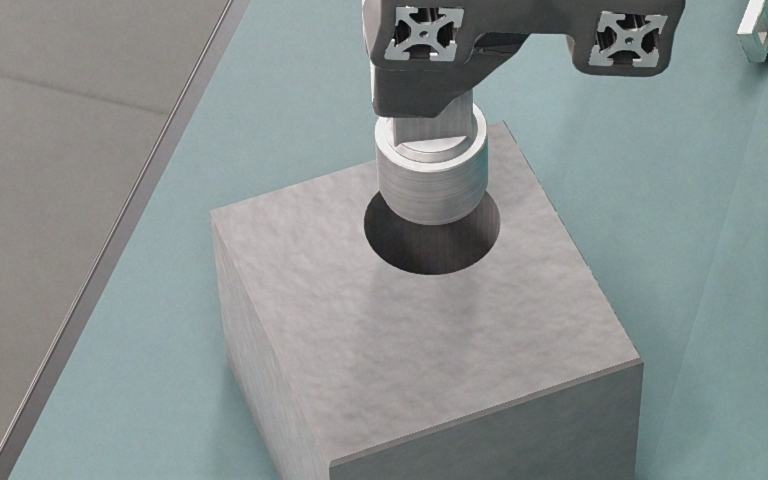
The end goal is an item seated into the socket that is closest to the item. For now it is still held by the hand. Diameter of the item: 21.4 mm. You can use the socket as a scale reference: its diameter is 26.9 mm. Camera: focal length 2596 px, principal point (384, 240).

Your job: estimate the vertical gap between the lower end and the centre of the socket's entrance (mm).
10.5
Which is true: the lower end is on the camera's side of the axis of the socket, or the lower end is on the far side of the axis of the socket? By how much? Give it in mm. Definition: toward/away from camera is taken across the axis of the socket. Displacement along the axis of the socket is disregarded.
0.3 mm to the camera's side
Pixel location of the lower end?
(433, 187)
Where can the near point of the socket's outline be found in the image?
(432, 275)
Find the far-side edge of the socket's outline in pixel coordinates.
(431, 170)
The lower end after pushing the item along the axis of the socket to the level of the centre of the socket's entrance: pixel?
(433, 223)
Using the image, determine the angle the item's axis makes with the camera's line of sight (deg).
42
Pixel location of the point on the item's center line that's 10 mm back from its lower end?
(432, 152)
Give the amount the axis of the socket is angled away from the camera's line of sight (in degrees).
40
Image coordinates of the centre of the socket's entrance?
(432, 222)
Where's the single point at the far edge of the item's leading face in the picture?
(432, 149)
